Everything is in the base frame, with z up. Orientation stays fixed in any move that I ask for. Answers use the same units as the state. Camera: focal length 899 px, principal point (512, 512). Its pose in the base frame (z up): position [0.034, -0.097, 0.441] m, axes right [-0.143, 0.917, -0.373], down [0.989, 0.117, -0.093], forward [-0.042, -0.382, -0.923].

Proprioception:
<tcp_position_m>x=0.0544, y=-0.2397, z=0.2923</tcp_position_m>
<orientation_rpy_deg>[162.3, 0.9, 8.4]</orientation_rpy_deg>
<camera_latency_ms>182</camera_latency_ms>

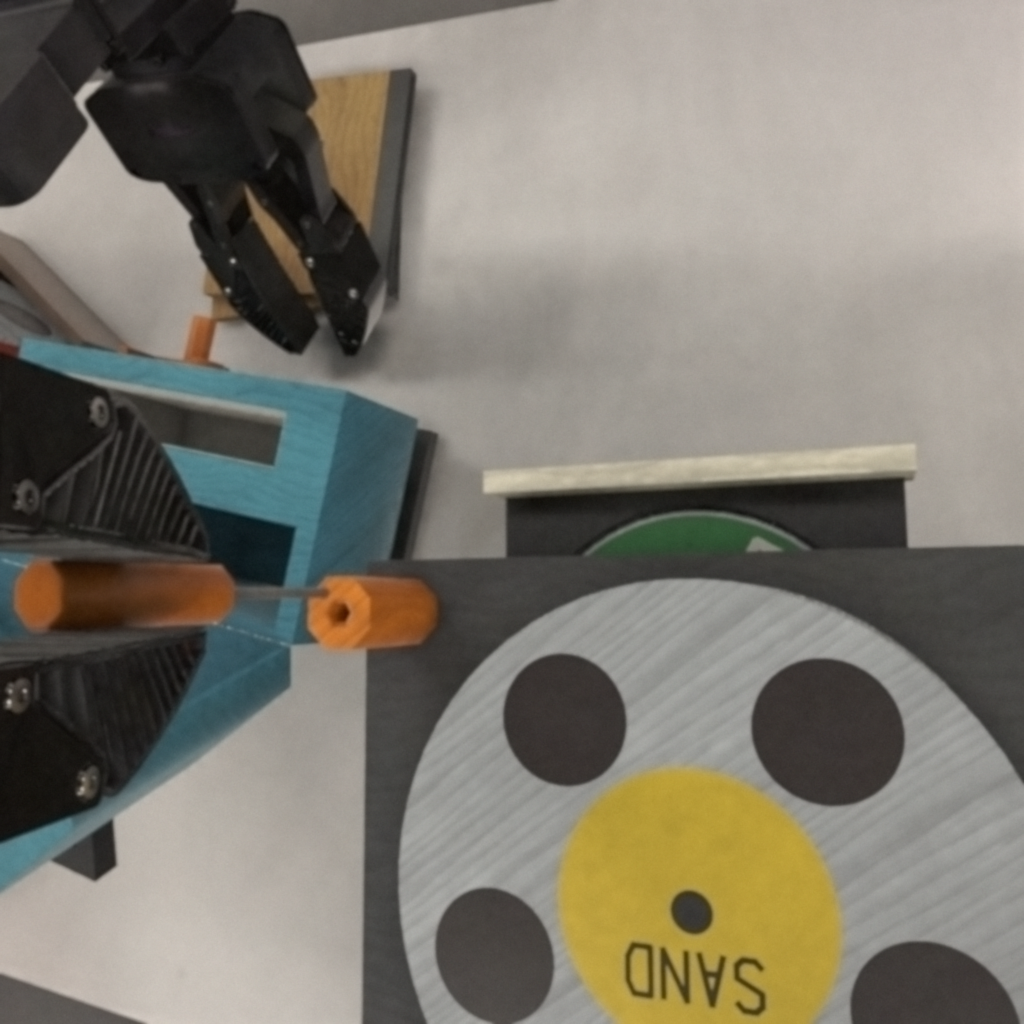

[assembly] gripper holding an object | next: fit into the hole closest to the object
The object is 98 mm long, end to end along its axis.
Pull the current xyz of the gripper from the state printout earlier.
x=0.0544, y=-0.2397, z=0.2923

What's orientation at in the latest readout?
[162.3, 0.9, 8.4]
